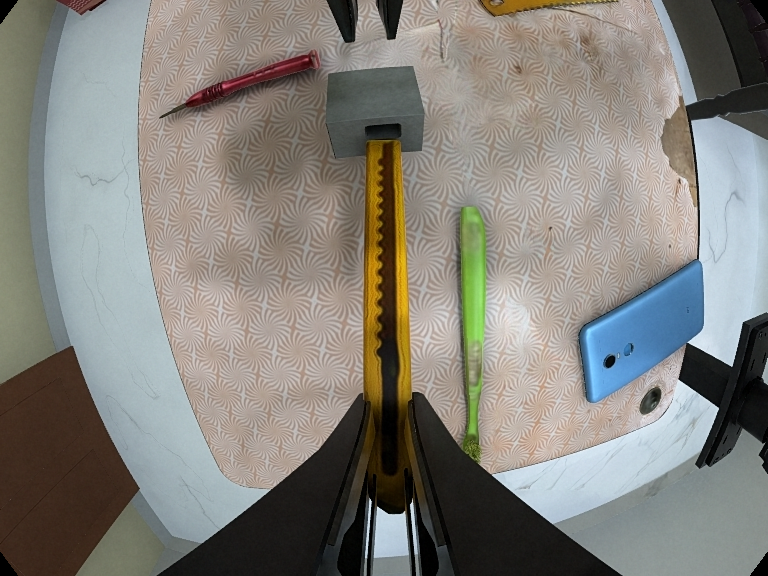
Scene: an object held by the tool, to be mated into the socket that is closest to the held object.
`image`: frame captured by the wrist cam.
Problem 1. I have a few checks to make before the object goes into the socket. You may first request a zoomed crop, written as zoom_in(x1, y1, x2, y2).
zoom_in(270, 110, 450, 290)
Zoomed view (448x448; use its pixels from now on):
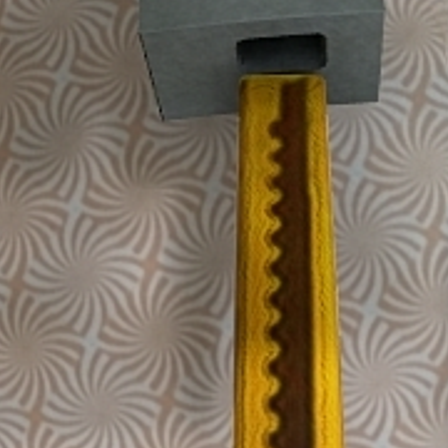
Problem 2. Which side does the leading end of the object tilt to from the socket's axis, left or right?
Right
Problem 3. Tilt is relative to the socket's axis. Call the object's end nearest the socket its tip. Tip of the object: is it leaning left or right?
Right.
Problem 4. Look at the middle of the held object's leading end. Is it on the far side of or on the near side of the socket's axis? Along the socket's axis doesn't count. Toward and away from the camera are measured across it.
Far side
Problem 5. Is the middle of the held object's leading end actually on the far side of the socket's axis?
Yes
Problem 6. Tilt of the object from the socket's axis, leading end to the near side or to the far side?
Far side
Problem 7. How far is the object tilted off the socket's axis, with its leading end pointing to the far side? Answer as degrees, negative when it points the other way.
3
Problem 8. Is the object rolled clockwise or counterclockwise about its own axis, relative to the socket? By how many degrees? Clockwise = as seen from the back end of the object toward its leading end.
Clockwise, 2°
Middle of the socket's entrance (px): (282,54)
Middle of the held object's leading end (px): (281,87)
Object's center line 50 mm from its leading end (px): (286,357)
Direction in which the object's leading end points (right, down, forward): [-0.01, -0.94, 0.34]
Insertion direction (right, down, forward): [-0.07, -0.95, 0.29]
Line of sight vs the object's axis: 45°
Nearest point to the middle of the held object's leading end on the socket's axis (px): (283,65)
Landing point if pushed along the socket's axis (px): (280,76)
